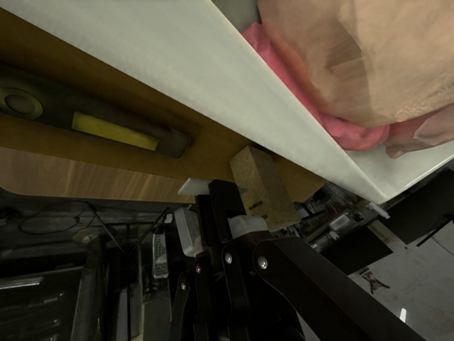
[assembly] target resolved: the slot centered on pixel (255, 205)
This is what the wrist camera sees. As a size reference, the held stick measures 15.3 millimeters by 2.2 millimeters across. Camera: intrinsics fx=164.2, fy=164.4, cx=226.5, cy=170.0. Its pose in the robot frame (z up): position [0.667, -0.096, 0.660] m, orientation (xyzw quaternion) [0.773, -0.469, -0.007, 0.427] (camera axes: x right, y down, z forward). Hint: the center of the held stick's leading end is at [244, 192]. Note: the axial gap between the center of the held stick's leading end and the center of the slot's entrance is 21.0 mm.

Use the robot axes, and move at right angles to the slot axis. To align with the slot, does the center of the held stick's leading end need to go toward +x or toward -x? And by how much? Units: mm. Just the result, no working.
-x, 9.5 mm

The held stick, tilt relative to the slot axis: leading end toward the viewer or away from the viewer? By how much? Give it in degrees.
away, 1°

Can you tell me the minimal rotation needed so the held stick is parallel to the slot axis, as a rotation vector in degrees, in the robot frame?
[-2, 0, -1]

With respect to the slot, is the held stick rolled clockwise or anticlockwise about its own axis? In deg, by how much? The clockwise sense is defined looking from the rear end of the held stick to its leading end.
anticlockwise, 7°

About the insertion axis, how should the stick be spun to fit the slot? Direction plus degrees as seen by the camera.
CW 7°

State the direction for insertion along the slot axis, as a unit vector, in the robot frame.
[0.00, -1.00, 0.00]

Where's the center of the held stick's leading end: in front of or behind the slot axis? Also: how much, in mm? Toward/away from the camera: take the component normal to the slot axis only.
in front, 3.5 mm

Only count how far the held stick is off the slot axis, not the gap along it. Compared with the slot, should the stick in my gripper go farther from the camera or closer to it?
It should go farther from the camera.

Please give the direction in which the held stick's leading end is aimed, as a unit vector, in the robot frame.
[0.01, -1.00, -0.04]

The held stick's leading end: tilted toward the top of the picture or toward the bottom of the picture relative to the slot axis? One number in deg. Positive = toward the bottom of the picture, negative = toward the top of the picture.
-2

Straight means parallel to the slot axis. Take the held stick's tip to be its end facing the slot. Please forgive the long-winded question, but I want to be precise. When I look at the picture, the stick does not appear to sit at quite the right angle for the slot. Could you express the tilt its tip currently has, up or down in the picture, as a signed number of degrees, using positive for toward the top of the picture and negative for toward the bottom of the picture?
+2°

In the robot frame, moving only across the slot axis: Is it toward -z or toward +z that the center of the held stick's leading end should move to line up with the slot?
+z
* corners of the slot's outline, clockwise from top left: [248, 207], [261, 200], [262, 203], [249, 210]
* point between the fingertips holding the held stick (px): [214, 188]
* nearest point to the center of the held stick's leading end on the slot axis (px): [239, 204]
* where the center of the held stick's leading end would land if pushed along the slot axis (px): [259, 194]
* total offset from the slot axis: 10.6 mm
